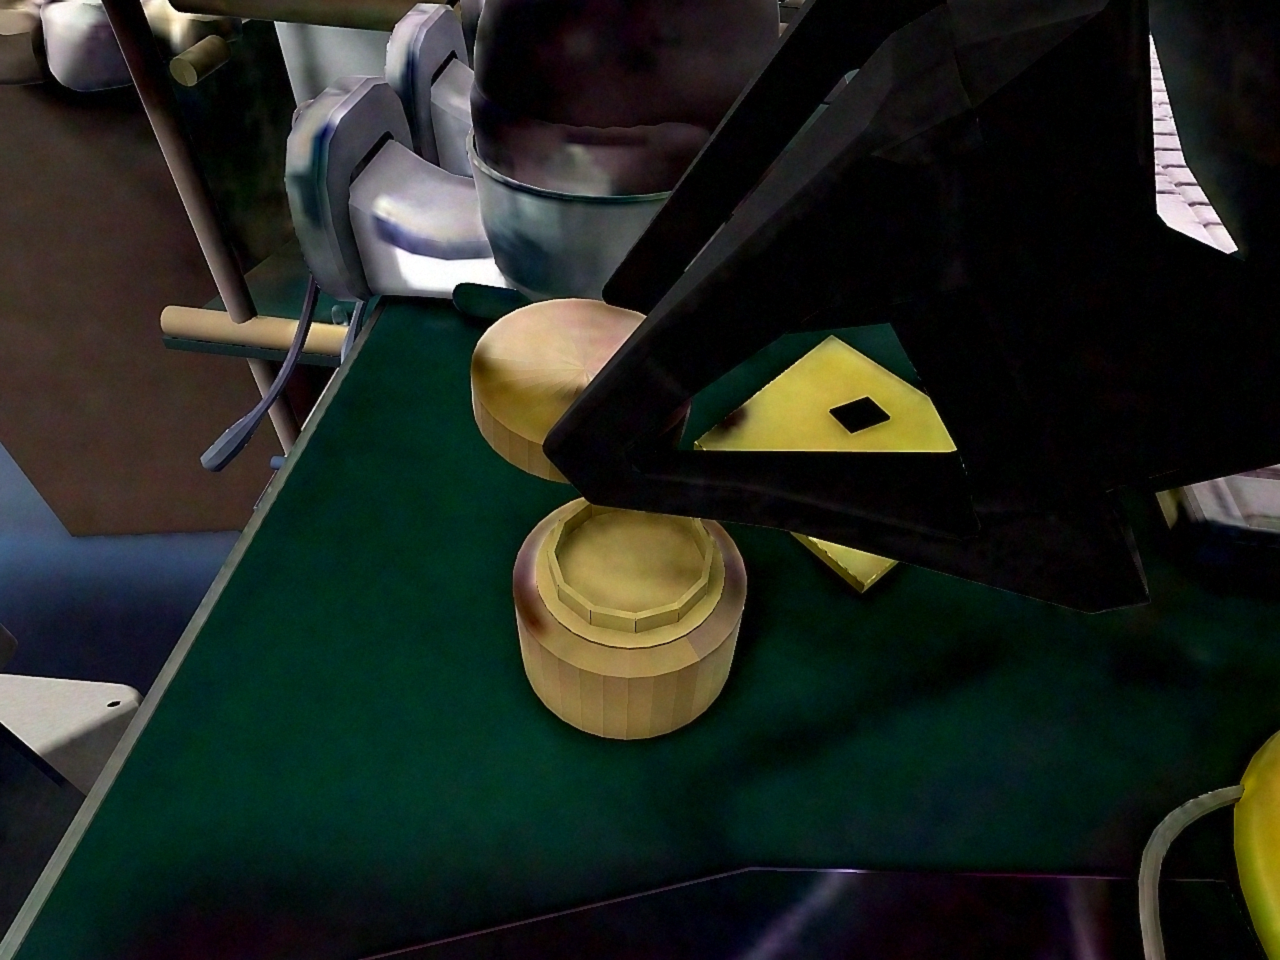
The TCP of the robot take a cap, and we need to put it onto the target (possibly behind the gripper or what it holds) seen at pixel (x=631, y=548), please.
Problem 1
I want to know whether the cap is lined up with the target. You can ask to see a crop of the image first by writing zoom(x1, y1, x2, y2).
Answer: zoom(410, 200, 910, 700)
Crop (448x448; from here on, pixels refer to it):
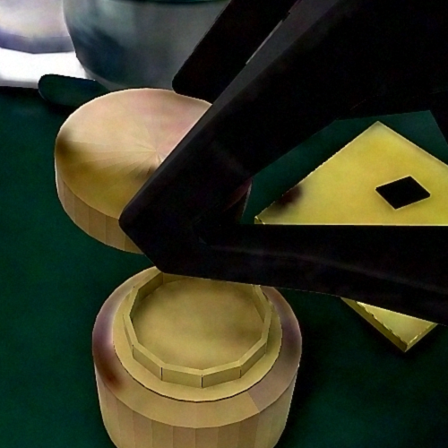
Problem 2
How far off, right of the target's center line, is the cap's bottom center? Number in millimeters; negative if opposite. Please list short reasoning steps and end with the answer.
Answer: Bottom at (154, 180), target at (198, 312)
Gap along the axis ≈ 30.7 mm
Pushed straight on, it lands at (157, 280)
Its miss has a component of 41.2 px left
Scale that way ≈ 4.25 px/mm
Offset = 41.2 / 4.25 = 9.7 mm
Answer: -9.7
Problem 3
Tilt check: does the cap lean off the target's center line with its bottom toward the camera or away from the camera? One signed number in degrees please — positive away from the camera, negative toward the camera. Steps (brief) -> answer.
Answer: Bottom at (154, 180)
10 mm back along its center line: (157, 145)
If it were straight, that would be at (153, 141)
The difference has a component of 2.8 px toward the camera
At about 3.04 px/mm, that's 2.8 / 3.04 = 0.9 mm
Its upper end leans asin(0.9 / 10) = 5° that way, so its bottom points away from the camera
Answer: 5
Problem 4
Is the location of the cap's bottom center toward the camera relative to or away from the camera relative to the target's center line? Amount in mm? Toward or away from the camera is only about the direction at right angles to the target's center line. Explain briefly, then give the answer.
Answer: Bottom at (154, 180), target at (198, 312)
Gap along the axis ≈ 30.7 mm
Pushed straight on, it lands at (157, 280)
Its miss has a component of 32.7 px away from the camera
Scale that way ≈ 3.21 px/mm
Offset = 32.7 / 3.21 = 10.2 mm
Answer: Away, 10.2 mm
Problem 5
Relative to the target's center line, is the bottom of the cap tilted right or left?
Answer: Left
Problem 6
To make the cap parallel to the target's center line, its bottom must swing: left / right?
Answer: Right
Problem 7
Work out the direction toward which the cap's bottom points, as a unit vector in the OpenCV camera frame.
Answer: [-0.12, 0.63, 0.76]
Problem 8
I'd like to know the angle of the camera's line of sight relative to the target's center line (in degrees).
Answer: 40°
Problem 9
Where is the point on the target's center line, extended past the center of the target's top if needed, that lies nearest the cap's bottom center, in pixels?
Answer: (201, 213)
